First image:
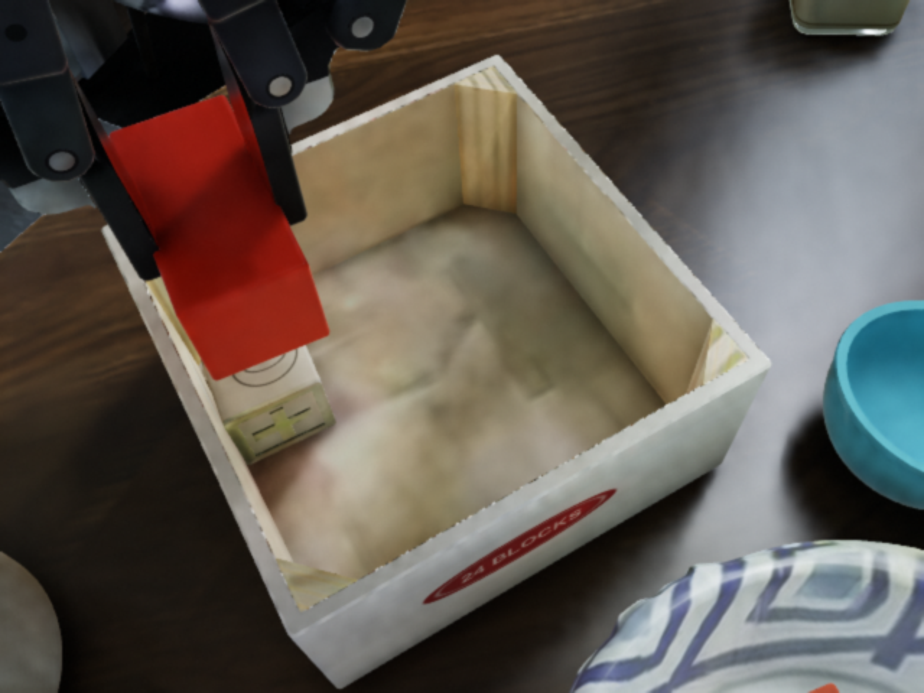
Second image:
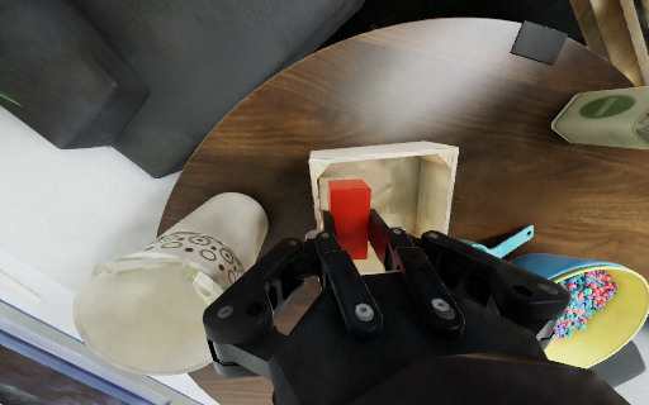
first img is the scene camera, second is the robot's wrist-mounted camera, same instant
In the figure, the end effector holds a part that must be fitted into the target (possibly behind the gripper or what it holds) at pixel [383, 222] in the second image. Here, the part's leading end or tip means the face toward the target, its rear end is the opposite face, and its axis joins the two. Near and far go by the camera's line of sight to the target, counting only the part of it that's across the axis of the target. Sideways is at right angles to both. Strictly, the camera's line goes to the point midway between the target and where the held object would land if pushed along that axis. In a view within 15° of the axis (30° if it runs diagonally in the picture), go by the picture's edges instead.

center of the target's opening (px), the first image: (413, 291)
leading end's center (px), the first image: (235, 269)
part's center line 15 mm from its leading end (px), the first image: (219, 231)
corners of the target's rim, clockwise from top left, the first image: (118, 230), (493, 65), (748, 360), (299, 613)
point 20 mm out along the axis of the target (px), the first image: (406, 245)
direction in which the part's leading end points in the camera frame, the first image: [0.04, 0.53, 0.85]
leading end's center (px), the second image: (344, 212)
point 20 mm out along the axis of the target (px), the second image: (390, 231)
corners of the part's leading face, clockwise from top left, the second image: (327, 179), (362, 178), (359, 241), (328, 243)
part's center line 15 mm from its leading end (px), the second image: (347, 219)
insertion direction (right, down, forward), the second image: [-0.05, -0.35, 0.93]
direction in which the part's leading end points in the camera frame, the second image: [-0.07, -0.34, 0.94]
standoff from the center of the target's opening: 14.2 mm
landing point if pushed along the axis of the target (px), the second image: (342, 206)
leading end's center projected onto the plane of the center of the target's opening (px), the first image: (249, 301)

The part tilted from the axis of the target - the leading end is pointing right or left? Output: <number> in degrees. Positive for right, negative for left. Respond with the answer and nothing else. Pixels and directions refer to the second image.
-1

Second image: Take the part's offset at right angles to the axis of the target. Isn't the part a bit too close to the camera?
Yes

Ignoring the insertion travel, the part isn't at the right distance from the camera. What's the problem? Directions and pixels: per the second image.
It's too close to the camera.

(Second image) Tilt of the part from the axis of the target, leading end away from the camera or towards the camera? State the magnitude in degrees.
0 deg

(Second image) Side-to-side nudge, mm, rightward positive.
26.8 mm

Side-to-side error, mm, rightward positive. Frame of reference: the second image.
-26.8 mm

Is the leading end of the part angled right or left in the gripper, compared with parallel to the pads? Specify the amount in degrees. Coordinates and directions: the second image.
0 deg
